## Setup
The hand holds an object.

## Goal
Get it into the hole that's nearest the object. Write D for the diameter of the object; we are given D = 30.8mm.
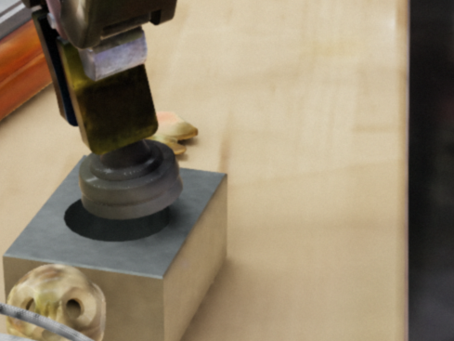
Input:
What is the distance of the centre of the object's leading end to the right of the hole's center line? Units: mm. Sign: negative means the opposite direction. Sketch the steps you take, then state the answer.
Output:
Leading end at (132,191), hole at (118,215)
Gap along the axis ≈ 7.4 mm
Pushed straight in, it lands at (132,213)
Its miss has a component of 15.0 px to the right
Scale that way ≈ 3.31 px/mm
Offset = 15.0 / 3.31 = 4.5 mm
=> +4.5

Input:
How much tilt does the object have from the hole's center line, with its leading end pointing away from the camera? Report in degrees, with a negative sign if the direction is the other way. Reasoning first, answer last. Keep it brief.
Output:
If it were straight, the object would be seen about 63° from end-on
It's seen about 59° from end-on
Its back end leans 63 - 59 = 4° nearer to the camera, so its leading end points further from the camera
=> +4

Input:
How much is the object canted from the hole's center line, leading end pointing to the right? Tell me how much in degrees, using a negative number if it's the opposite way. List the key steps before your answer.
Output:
Leading end at (132,191)
10 mm back along its center line: (126,163)
If it were straight, that would be at (131,161)
The difference has a component of 4.7 px to the left
At about 3.36 px/mm, that's 4.7 / 3.36 = 1.4 mm
Its back end leans asin(1.4 / 10) = 8° that way, so its leading end points to the right
=> +8

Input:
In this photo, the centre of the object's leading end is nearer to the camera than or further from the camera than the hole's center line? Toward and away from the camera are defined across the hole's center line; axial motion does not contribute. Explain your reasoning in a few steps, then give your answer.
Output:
Leading end at (132,191), hole at (118,215)
Gap along the axis ≈ 7.4 mm
Pushed straight in, it lands at (132,213)
Its miss has a component of 1.8 px further from the camera
Scale that way ≈ 1.56 px/mm
Offset = 1.8 / 1.56 = 1.2 mm
=> further

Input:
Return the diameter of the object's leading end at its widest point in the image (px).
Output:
103 px

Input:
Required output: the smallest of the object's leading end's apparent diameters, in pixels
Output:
53 px

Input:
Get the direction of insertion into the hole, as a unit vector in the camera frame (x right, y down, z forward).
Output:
[-0.02, 0.88, 0.47]

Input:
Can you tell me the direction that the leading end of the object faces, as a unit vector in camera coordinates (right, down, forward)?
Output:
[0.11, 0.84, 0.53]
